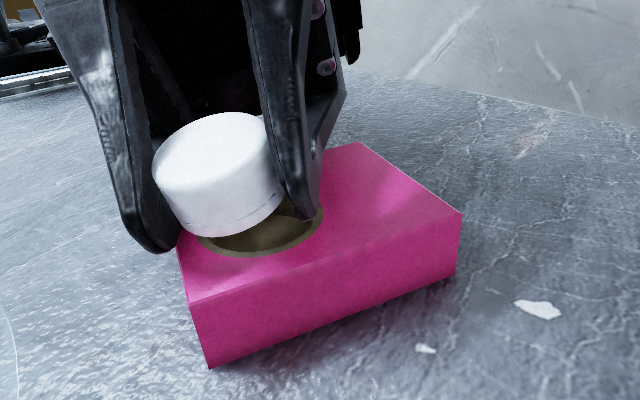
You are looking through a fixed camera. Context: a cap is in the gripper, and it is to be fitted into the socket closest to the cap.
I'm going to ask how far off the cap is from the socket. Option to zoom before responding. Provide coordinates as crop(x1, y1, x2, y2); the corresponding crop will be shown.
crop(40, 50, 310, 320)
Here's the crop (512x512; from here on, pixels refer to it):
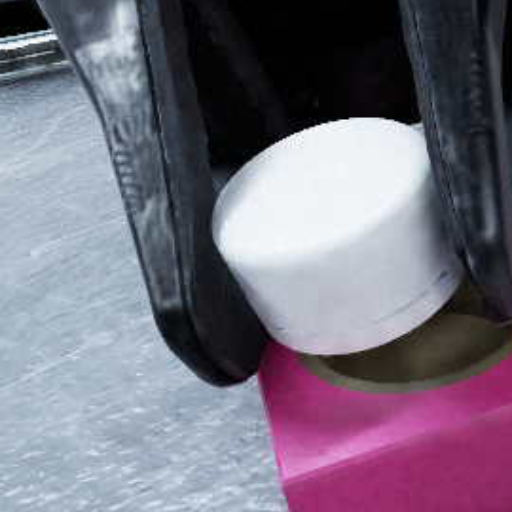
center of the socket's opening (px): [416, 316]
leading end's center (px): [364, 273]
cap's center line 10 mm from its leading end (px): [338, 218]
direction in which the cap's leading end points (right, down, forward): [0.20, 0.70, 0.68]
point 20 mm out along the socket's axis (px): [395, 194]
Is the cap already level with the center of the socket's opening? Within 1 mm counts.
no
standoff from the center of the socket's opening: 10.4 mm
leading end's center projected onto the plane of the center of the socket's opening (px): [377, 334]
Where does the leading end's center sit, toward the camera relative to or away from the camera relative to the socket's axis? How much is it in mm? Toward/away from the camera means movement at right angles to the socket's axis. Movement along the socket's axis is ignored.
toward, 2.9 mm
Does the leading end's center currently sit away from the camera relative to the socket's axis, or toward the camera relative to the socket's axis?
toward
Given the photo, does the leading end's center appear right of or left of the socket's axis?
left
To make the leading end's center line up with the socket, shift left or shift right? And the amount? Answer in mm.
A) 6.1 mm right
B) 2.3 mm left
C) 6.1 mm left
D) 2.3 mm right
A
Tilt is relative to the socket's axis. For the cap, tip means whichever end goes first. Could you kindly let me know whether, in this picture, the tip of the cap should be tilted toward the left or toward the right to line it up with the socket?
The tip should be tilted toward the left.
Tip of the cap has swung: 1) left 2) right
2
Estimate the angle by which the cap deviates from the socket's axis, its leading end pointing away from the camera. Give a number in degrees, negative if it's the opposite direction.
11
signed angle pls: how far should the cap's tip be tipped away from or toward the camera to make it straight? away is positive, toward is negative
-11°
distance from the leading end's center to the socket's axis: 6.7 mm
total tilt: 15°
